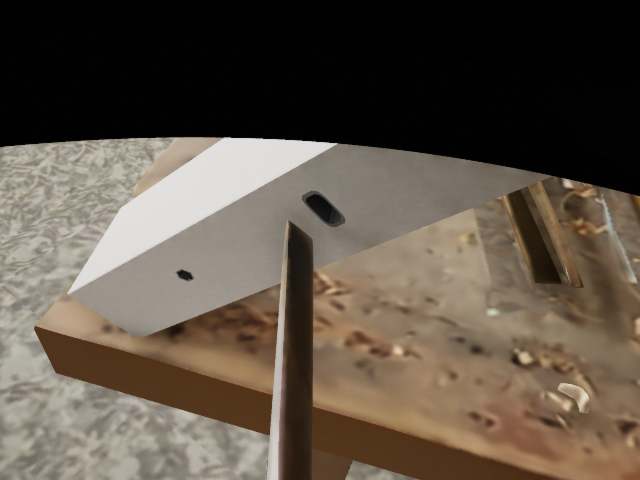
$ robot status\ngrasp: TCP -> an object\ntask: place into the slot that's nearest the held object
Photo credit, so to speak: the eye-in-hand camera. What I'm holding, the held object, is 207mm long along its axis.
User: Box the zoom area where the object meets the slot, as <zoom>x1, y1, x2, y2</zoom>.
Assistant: <zoom>220, 150, 410, 340</zoom>
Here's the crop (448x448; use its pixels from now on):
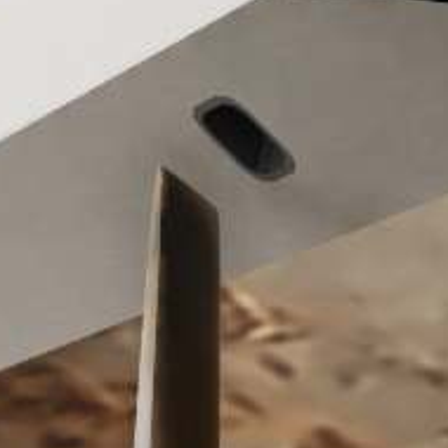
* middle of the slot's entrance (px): (244, 140)
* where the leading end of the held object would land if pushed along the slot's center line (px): (205, 134)
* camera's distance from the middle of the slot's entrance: 13.4 cm
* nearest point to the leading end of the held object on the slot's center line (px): (230, 194)
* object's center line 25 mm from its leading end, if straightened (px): (127, 390)
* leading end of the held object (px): (188, 188)
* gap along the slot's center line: 8.0 mm
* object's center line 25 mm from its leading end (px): (179, 395)
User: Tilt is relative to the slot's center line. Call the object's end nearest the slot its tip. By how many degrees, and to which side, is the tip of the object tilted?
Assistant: 11° to the left
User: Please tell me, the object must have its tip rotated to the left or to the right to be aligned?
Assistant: To the right.
